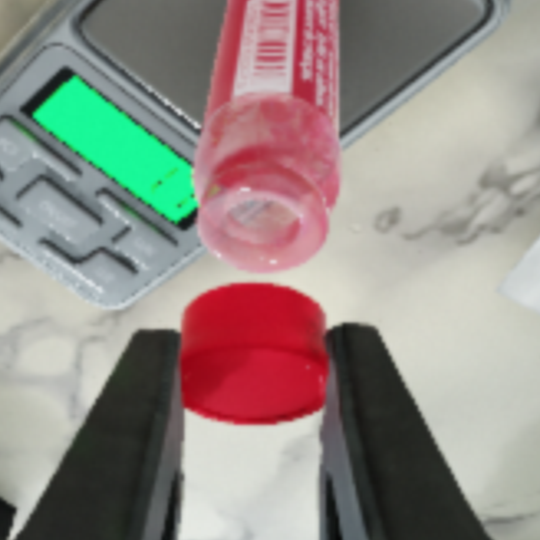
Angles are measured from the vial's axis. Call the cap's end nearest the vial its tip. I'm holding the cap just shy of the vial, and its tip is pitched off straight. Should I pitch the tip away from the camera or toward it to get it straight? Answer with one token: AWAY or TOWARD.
AWAY
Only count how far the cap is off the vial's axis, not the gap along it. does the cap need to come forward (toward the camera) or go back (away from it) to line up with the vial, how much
forward, 3.2 mm
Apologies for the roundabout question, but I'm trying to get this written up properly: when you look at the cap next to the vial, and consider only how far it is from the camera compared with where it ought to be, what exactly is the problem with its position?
It's too far from the camera
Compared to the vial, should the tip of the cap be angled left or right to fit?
Right.
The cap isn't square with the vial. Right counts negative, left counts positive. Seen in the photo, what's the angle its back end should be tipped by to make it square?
4°
